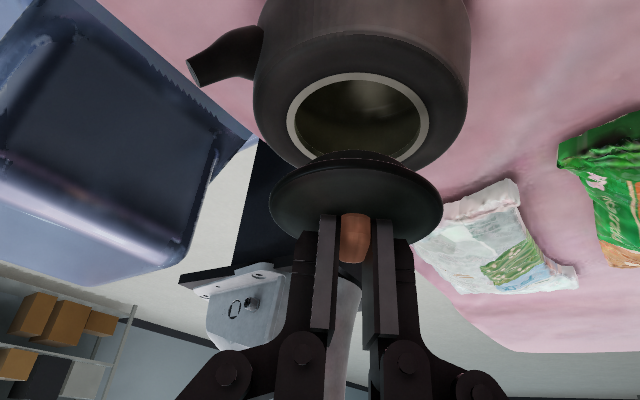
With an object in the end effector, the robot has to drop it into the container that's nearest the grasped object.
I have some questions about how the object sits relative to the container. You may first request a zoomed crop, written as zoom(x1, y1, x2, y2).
zoom(200, 10, 500, 310)
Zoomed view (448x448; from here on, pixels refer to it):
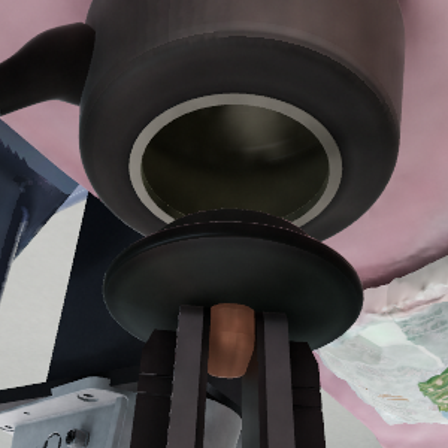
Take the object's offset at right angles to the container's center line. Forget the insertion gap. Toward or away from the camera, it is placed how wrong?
Too much toward the camera
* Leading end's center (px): (231, 262)
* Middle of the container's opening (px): (233, 179)
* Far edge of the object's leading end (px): (229, 305)
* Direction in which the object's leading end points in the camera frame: [0.08, -0.85, 0.53]
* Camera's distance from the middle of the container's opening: 16.3 cm
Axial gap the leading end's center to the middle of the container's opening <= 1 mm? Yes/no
No
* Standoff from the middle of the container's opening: 29.9 mm
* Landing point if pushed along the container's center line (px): (235, 172)
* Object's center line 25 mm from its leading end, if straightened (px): (227, 355)
